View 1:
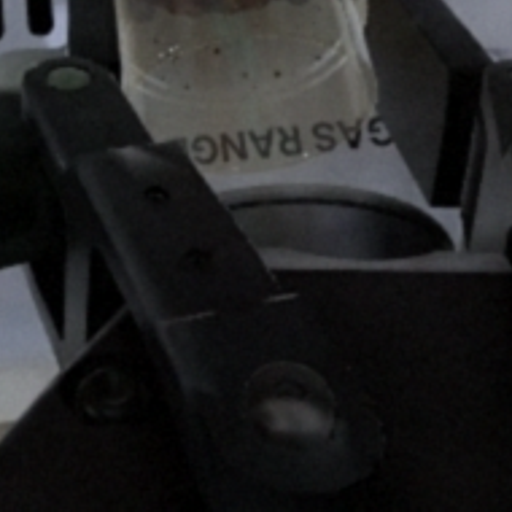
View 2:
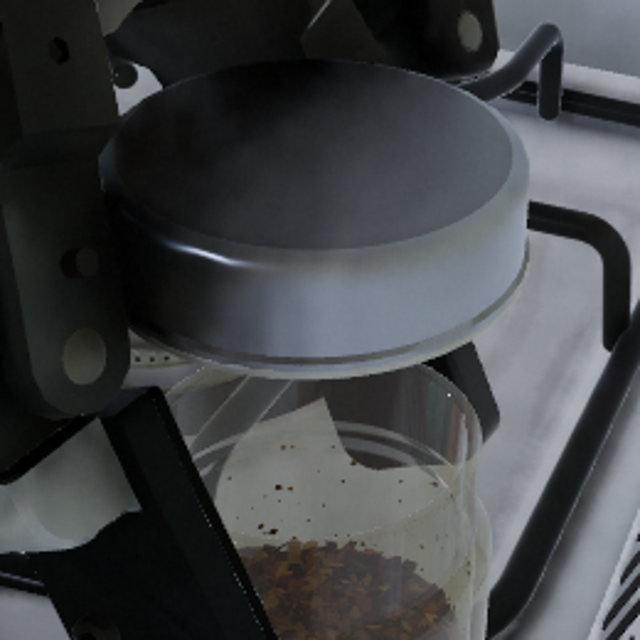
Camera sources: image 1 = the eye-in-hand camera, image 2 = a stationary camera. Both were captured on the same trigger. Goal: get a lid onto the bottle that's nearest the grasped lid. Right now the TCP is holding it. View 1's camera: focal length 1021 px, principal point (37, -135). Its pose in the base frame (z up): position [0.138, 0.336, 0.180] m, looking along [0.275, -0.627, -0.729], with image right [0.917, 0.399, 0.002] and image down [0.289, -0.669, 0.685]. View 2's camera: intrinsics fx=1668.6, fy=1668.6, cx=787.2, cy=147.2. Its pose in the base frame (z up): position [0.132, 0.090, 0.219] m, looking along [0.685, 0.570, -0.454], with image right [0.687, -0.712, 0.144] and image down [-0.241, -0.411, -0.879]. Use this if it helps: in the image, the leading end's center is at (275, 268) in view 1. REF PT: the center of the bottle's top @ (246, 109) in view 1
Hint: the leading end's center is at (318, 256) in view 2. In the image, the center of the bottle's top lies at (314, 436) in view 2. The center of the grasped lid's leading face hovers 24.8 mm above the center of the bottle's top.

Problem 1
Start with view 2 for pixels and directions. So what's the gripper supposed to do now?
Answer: It's lined up and straight, so push it straight on.
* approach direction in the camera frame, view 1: [0.00, -0.68, 0.73]
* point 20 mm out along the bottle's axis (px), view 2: (316, 292)
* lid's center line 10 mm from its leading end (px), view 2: (319, 178)
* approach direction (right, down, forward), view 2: [-0.14, 0.88, 0.45]
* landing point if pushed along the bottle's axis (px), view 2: (315, 436)
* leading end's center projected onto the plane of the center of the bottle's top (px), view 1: (246, 109)
